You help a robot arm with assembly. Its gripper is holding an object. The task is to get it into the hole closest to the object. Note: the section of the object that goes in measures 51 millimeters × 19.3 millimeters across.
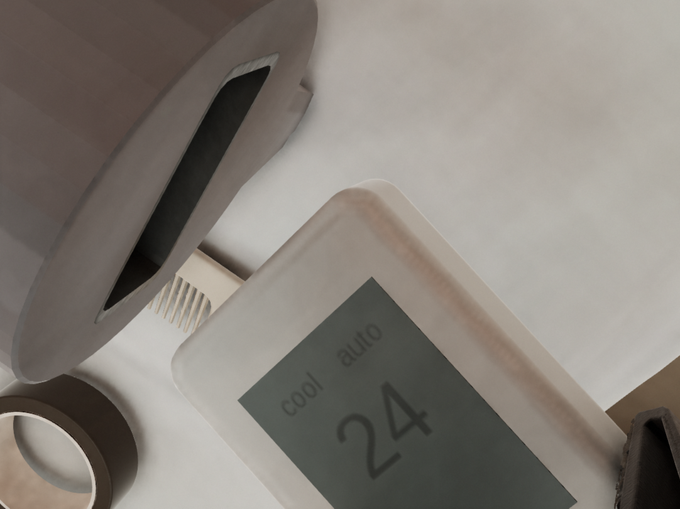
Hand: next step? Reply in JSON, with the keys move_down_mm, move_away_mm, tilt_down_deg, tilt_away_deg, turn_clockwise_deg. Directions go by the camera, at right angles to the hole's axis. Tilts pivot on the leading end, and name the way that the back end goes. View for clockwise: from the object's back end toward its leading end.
{"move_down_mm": -2.9, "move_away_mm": 14.9, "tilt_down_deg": -13, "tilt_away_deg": 0, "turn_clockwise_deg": -7}

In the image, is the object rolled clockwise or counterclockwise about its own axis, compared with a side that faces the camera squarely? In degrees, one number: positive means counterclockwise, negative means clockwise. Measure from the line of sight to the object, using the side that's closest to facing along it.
24.9

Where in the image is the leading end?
(267, 265)

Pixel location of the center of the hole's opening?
(186, 189)

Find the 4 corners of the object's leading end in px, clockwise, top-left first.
(159, 362), (343, 183), (372, 171), (206, 331)

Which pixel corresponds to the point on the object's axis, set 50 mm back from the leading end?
(459, 476)

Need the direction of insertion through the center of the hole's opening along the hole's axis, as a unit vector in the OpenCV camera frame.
[-0.82, -0.57, 0.02]

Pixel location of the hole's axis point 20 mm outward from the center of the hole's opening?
(270, 247)

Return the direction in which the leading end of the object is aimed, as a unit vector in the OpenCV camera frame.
[-0.68, -0.74, 0.04]

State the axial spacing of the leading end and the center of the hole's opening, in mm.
23.3 mm

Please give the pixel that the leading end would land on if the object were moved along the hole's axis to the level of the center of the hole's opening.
(160, 190)
